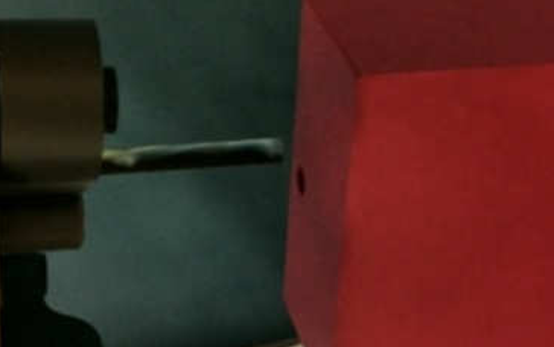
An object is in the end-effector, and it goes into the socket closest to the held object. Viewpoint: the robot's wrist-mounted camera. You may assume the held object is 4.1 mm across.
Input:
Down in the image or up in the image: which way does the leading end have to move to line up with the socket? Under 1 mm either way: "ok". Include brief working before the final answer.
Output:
Leading end at [279, 150], socket at [300, 180]
Gap along the axis ≈ 3.8 mm
Pushed straight in, it lands at [302, 149]
Its miss has a component of 31.6 px up in the image
Scale that way ≈ 6.3 px/mm
Offset = 31.6 / 6.3 = 5.0 mm
=> Down

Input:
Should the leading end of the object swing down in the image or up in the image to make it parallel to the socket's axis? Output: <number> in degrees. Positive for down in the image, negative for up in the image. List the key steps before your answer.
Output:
Leading end at [279, 150]
20 mm back along its center line: [156, 158]
If it were straight, that would be at [153, 159]
The difference has a component of 0.4 px up in the image
At about 6.48 px/mm, that's 0.4 / 6.48 = 0.1 mm
Its rear end leans asin(0.1 / 20) = 0° that way
=> 0

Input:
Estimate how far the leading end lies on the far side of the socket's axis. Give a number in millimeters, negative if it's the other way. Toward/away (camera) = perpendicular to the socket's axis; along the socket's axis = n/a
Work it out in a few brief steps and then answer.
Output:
Leading end at [279, 150], socket at [300, 180]
Gap along the axis ≈ 3.8 mm
Pushed straight in, it lands at [302, 149]
Its miss has a component of 4.1 px closer to the camera
Scale that way ≈ 1.56 px/mm
Offset = 4.1 / 1.56 = 2.6 mm
=> -2.6

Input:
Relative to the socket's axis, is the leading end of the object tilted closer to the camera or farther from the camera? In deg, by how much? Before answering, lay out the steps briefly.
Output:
If it were straight, the object would be seen about 77° from end-on
It's seen about 71° from end-on
Its rear end leans 77 - 71 = 6° closer to the camera, so its leading end points farther from the camera
=> Farther, 6 degrees
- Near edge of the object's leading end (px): [283, 150]
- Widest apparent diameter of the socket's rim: 30 px
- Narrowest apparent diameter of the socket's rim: 7 px
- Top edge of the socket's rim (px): [299, 165]
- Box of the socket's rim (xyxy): [297, 165, 304, 195]
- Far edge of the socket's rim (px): [297, 181]
